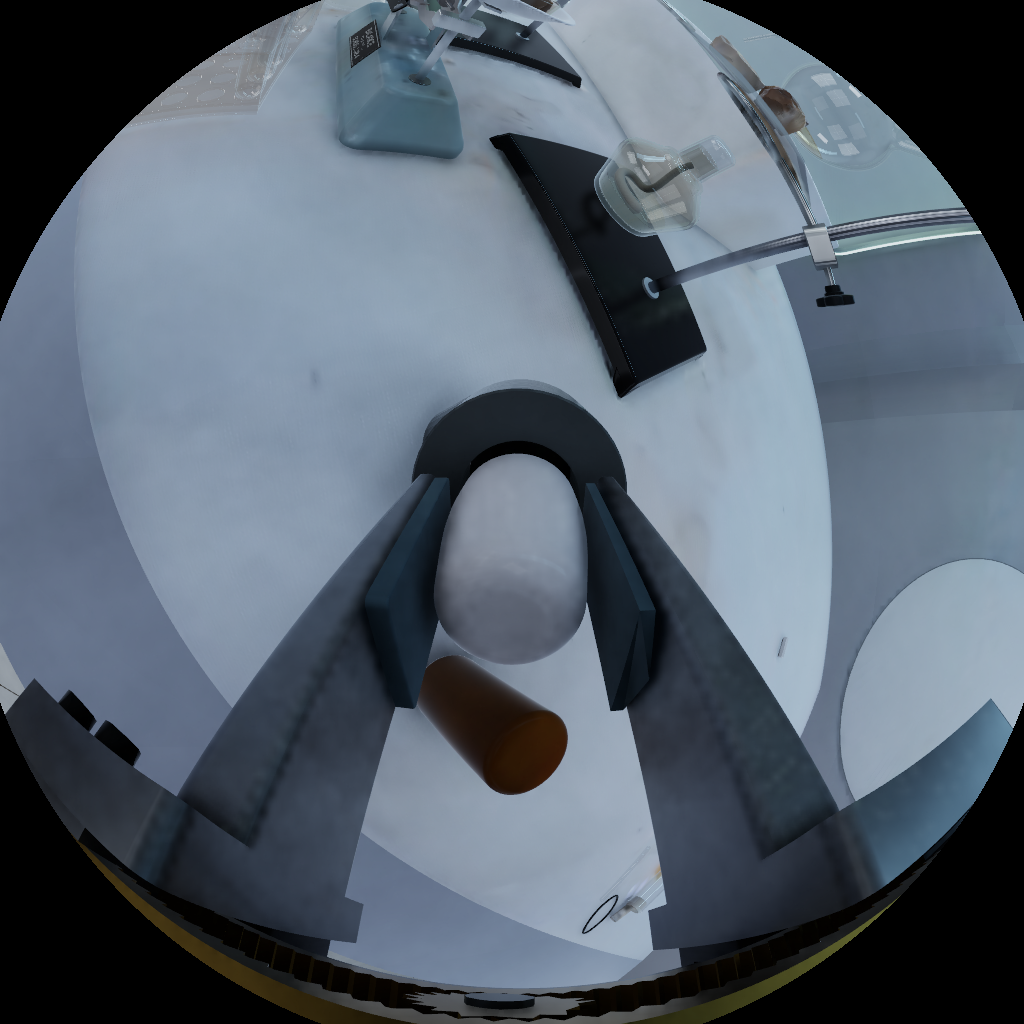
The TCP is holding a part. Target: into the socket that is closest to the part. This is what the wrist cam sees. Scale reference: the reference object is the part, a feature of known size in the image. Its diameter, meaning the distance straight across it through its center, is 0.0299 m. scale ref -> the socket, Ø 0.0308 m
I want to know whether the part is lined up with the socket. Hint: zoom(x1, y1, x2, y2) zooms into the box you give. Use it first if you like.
zoom(360, 360, 670, 670)
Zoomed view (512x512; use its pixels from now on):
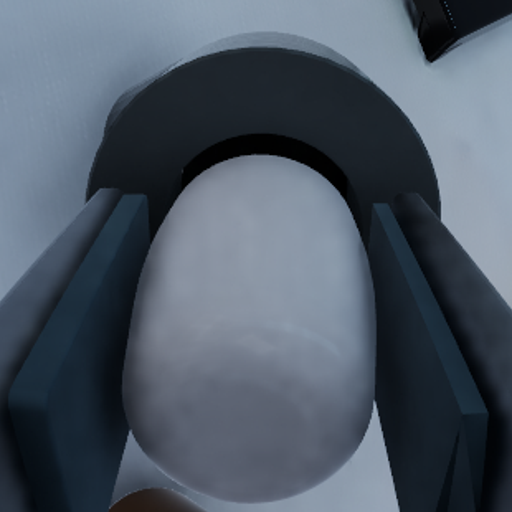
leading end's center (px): (260, 248)
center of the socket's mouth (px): (261, 232)
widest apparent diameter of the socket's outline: 201 px
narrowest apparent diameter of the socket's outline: 186 px
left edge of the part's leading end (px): (164, 243)
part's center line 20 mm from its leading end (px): (255, 309)
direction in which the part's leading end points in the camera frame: [0.05, -0.37, 0.93]
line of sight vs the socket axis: 22 degrees
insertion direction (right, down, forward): [0.04, -0.40, 0.92]
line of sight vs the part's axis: 22 degrees
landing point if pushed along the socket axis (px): (260, 245)
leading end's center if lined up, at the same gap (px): (261, 235)

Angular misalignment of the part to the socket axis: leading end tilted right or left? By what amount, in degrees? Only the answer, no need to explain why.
1 degree right

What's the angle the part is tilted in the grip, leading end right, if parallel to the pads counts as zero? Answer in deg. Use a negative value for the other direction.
1

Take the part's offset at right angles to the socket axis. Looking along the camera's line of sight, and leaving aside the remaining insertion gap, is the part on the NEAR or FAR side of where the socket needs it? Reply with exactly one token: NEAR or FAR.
FAR

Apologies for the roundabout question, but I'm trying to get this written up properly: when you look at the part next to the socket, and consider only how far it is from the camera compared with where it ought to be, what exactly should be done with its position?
Move it closer to the camera

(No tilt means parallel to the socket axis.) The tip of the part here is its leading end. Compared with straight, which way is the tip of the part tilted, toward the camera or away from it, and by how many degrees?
Away from the camera, 2°
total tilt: 2 degrees
